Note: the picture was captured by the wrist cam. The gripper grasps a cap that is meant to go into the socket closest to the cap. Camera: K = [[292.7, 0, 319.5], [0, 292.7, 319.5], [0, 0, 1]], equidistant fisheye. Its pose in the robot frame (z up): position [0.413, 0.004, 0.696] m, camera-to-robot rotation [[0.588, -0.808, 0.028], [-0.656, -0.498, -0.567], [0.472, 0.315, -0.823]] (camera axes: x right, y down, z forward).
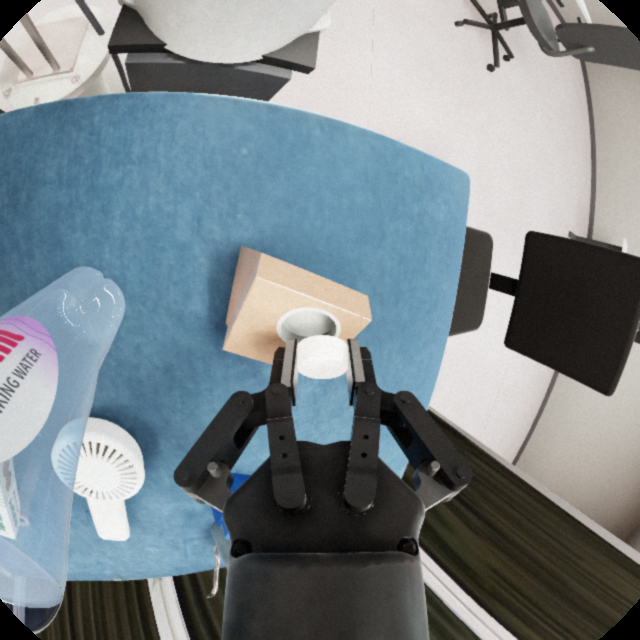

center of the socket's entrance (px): [308, 329]
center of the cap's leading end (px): [322, 348]
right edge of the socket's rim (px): [336, 329]
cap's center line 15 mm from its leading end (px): [322, 369]
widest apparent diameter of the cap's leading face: 51 px
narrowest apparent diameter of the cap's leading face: 25 px
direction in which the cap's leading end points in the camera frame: [0.01, -0.82, 0.57]
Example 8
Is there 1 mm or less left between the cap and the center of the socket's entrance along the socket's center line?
no
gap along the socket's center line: 16 mm
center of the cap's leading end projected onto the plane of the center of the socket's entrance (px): [322, 329]
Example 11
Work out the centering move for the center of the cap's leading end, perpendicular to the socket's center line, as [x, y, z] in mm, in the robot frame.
[-5.7, 5.2, -4.5]
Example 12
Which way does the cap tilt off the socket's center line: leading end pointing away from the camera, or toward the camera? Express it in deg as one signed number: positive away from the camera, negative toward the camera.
-7
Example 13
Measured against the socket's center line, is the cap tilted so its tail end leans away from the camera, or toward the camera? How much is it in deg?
away, 7°
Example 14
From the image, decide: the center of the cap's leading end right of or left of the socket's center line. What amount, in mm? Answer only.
right, 9 mm
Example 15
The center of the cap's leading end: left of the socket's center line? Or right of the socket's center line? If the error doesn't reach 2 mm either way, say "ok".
right
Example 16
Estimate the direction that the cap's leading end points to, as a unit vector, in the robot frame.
[0.69, 0.08, -0.72]
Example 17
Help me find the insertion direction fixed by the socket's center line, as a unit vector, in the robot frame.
[0.62, 0.00, -0.79]
